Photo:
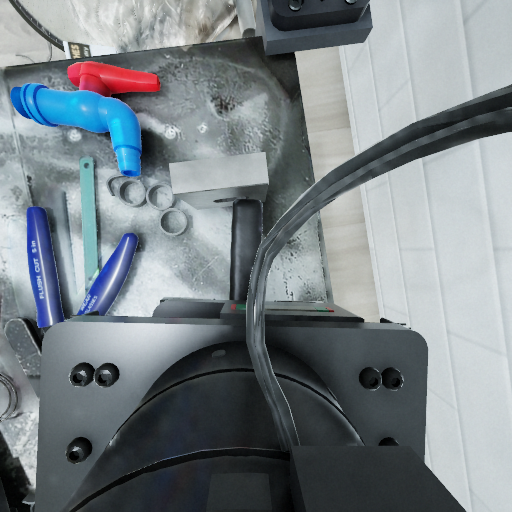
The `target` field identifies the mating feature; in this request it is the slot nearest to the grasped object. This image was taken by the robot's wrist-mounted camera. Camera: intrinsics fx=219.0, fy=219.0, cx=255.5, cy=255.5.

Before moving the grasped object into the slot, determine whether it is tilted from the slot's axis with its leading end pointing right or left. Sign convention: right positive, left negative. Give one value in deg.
9
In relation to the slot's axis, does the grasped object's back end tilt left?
Yes
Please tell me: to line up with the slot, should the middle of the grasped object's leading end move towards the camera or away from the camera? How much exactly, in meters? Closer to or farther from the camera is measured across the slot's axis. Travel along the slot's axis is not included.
Can't tell exactly from this view: somewhere between 0.0060 m away and 0.0200 m away. A closer look or another angle would help.
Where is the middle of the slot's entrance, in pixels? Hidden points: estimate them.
(231, 199)
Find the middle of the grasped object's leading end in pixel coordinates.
(247, 199)
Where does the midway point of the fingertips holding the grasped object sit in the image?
(243, 327)
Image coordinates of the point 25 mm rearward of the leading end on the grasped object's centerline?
(246, 236)
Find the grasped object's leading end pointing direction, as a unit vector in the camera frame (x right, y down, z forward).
[0.04, -1.00, -0.03]
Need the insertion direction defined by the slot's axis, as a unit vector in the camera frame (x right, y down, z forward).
[-0.12, -0.99, -0.04]
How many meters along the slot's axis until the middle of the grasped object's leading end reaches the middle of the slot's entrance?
0.0035 m
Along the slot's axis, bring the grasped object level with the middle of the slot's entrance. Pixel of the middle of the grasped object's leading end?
(247, 193)
